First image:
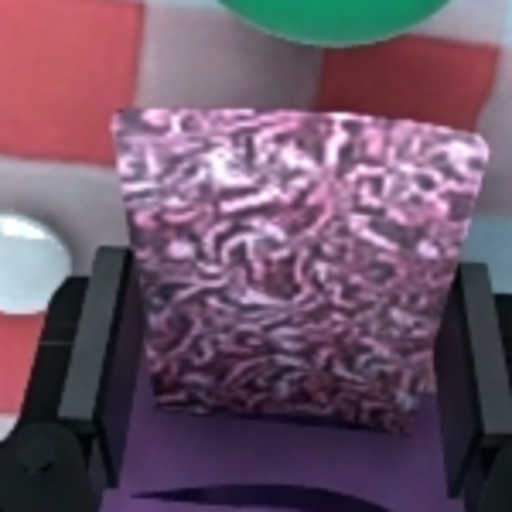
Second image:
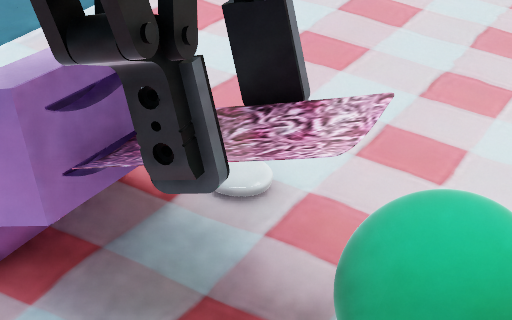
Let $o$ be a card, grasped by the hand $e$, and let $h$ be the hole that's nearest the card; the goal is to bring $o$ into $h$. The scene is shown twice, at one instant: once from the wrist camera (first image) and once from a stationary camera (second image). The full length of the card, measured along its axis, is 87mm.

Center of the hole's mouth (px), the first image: [281, 411]
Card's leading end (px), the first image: [283, 418]
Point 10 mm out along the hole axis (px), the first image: [283, 387]
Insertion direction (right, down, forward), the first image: [-0.06, 0.64, 0.76]
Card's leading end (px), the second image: [118, 143]
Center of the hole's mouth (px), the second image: [117, 150]
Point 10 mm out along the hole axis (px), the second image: [143, 149]
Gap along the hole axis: 1.4 mm
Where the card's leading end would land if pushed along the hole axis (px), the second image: [115, 143]
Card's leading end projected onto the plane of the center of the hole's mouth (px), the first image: [282, 421]
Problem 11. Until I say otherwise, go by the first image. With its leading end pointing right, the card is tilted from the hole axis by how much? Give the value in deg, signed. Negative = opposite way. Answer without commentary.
+1
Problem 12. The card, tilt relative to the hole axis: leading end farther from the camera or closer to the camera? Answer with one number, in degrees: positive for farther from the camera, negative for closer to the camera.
0
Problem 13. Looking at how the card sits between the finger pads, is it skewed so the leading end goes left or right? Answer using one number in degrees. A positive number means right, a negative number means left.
0
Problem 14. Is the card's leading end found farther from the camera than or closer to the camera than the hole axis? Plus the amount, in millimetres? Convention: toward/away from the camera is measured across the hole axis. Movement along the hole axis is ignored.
2.6 mm closer
